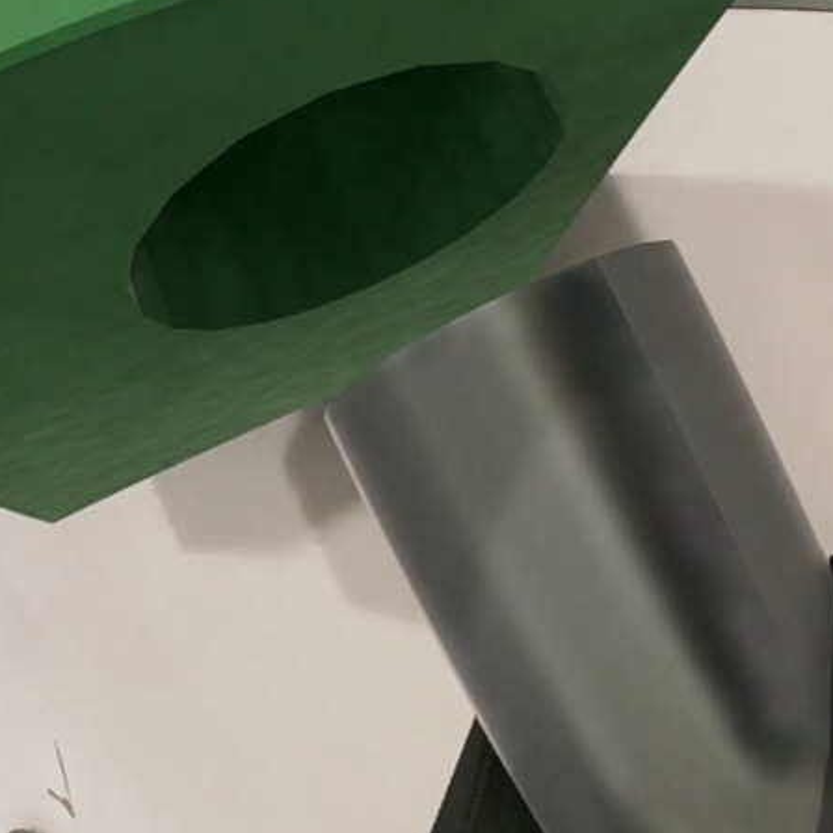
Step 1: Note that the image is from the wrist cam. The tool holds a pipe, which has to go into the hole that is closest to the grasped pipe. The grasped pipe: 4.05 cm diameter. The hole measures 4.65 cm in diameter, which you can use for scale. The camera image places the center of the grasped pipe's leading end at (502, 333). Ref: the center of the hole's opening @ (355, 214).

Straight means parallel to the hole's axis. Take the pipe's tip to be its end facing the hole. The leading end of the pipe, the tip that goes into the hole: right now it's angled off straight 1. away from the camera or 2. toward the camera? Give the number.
2

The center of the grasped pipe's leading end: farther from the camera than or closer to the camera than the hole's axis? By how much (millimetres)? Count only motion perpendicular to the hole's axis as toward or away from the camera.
Farther, 8.4 mm

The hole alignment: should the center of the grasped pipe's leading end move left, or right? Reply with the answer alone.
Left

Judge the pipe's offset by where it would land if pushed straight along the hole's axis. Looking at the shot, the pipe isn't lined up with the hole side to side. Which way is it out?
Right

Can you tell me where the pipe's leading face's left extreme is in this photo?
(328, 420)

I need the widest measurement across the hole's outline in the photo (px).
476 px

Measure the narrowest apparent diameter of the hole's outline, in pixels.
193 px

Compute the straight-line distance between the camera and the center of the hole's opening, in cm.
8.3 cm

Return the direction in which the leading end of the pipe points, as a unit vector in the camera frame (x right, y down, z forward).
[-0.44, -0.90, -0.02]

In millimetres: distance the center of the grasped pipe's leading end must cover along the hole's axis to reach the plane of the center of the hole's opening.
15.8 mm

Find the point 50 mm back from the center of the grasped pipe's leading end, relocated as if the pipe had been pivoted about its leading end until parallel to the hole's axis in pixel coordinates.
(711, 751)

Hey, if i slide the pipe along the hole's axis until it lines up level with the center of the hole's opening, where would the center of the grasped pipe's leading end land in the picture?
(440, 206)
